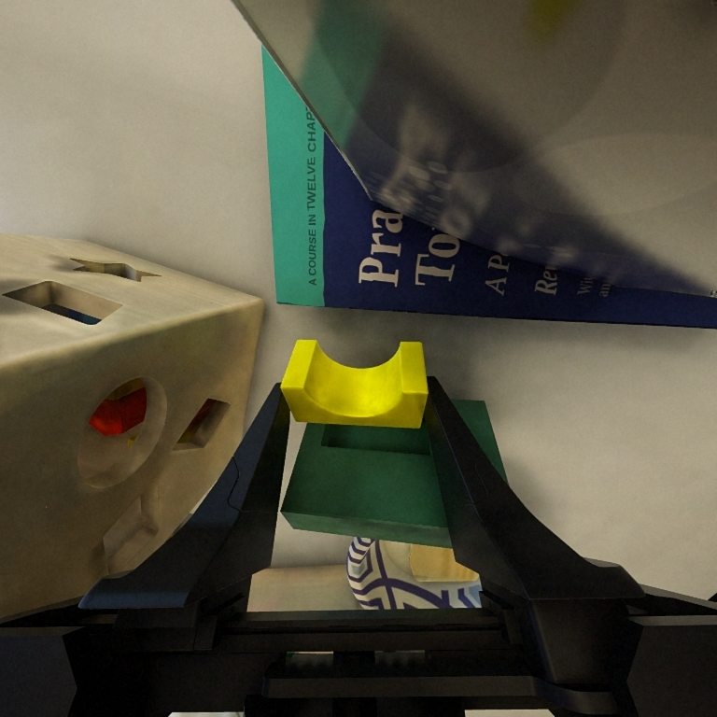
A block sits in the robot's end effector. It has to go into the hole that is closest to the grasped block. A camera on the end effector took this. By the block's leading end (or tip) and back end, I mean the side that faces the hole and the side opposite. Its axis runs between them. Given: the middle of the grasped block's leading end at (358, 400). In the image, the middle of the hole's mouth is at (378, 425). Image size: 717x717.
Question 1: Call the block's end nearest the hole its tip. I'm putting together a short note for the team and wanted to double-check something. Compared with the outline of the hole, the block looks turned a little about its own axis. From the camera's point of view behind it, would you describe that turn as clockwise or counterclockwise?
Counterclockwise
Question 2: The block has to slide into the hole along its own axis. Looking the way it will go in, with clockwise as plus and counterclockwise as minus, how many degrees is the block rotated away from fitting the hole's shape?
-2°
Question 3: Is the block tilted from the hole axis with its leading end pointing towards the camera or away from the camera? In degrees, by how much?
Away, 4°
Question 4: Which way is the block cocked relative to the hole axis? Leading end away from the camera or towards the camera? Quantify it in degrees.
Away, 4°
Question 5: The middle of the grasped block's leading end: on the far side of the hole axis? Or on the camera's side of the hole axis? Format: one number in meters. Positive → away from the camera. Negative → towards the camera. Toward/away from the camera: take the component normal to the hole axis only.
-0.0007
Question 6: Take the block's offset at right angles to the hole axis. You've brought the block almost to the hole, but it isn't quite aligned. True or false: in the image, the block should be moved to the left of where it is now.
False
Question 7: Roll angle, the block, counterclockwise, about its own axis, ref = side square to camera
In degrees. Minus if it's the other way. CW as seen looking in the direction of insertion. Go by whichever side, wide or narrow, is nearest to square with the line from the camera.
-9
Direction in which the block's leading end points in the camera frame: [0.05, 0.69, 0.72]
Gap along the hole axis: 0.0247 m
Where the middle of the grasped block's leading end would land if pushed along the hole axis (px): (361, 427)
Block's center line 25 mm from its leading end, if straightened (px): (355, 365)
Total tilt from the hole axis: 4°
